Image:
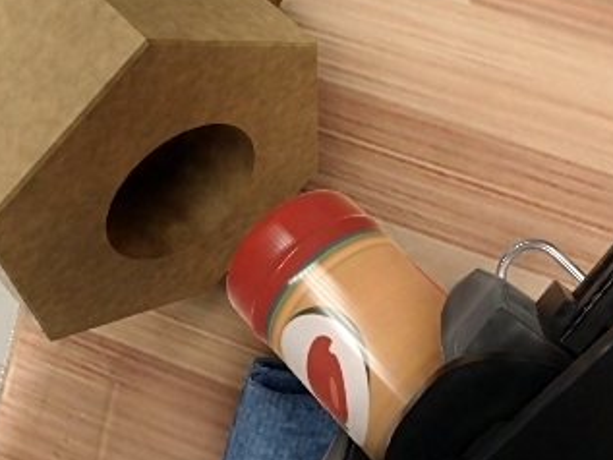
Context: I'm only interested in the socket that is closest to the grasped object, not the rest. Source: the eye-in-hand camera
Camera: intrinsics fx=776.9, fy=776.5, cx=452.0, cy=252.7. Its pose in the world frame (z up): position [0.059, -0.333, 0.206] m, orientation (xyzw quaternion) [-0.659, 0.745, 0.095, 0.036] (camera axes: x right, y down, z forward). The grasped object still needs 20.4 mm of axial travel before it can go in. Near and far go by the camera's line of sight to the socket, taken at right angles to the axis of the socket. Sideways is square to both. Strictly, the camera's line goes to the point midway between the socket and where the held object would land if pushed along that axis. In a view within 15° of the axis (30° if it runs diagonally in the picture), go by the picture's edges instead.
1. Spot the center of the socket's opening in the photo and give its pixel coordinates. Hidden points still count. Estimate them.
x=185, y=194
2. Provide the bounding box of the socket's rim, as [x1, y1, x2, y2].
[105, 124, 254, 259]
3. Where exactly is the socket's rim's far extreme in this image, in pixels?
x=218, y=224
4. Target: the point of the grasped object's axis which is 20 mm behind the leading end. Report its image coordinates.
x=344, y=304
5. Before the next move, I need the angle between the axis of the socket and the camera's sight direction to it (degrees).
56.6°
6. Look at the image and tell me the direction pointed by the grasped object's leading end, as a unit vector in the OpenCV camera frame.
[-0.69, -0.62, 0.38]
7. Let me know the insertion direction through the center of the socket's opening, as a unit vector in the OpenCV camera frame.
[-0.71, -0.64, 0.29]
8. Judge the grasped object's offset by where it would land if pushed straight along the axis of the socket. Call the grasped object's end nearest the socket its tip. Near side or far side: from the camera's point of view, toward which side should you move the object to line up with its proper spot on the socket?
Near side
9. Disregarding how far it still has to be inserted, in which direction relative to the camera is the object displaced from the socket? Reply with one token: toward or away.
away
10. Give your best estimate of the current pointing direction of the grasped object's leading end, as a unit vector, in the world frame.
[0.68, 0.67, -0.31]
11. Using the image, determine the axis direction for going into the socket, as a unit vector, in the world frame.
[0.70, 0.68, -0.22]
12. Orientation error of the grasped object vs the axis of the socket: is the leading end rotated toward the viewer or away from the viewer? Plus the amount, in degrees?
Away, 5.2°
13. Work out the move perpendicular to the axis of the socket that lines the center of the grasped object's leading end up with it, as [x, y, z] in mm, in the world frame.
[-0.7, 4.3, 11.0]
